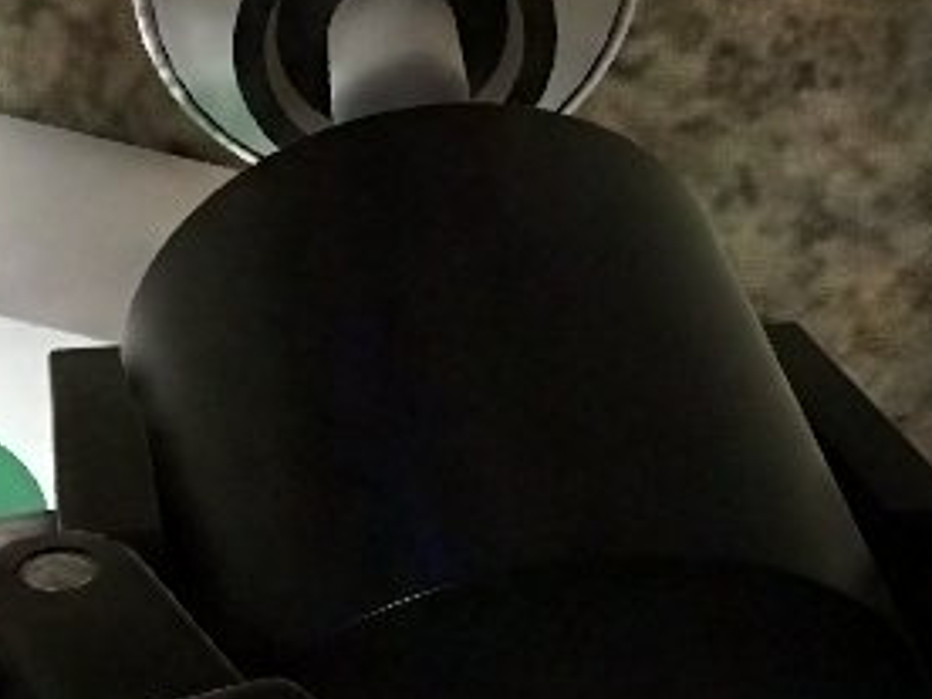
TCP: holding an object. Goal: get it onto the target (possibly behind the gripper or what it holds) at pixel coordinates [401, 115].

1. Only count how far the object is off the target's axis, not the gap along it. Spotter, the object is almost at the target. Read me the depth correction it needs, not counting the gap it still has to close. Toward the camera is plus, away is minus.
+14.9 mm
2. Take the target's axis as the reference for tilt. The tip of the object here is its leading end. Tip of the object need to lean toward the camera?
No
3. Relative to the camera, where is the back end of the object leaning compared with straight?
Away from the camera
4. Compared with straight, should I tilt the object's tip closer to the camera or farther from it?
Farther from the camera.
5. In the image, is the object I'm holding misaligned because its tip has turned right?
No
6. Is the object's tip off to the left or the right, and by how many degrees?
The left, 6°
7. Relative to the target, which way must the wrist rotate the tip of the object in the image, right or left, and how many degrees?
Right, 6 degrees
